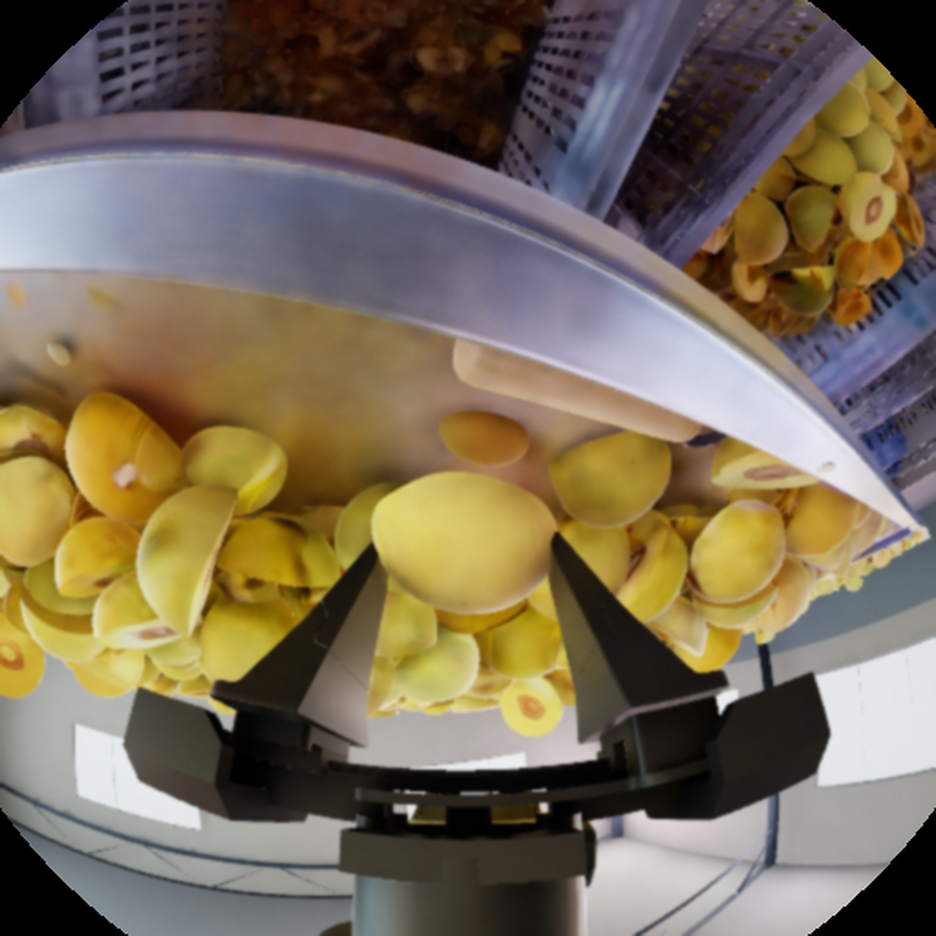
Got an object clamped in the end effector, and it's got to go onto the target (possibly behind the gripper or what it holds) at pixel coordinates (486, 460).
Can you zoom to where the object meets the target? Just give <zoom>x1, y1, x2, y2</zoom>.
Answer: <zoom>360, 400, 620, 660</zoom>
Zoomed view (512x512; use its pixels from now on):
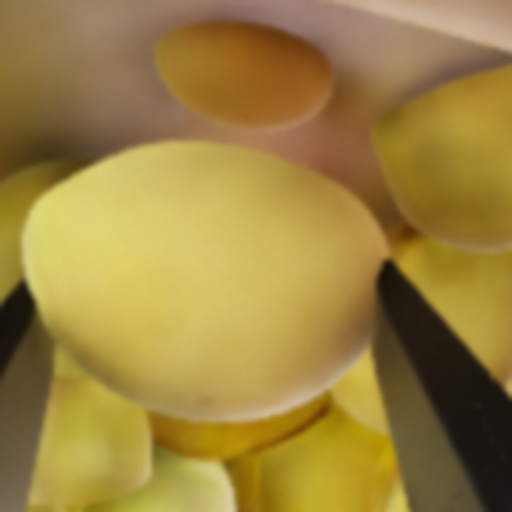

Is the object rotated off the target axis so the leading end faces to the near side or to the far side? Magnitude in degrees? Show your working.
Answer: If it were straight, the object would be seen about 70° from end-on
It's seen about 53° from end-on
Its rear end leans 70 - 53 = 17° to the near side, so its leading end points to the far side
Final answer: far side, 17 deg

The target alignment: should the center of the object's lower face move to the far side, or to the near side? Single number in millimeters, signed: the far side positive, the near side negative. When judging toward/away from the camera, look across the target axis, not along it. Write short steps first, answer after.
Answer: Leading end at (210, 264), target at (249, 118)
Gap along the axis ≈ 30.6 mm
Pushed straight on, it lands at (203, 122)
Its miss has a component of 0.4 px to the far side
Scale that way ≈ 2.46 px/mm
Offset = 0.4 / 2.46 = 0.2 mm
Final answer: -0.2
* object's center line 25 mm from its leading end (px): (214, 382)
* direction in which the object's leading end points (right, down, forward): [-0.03, -0.69, 0.73]
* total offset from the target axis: 9.4 mm
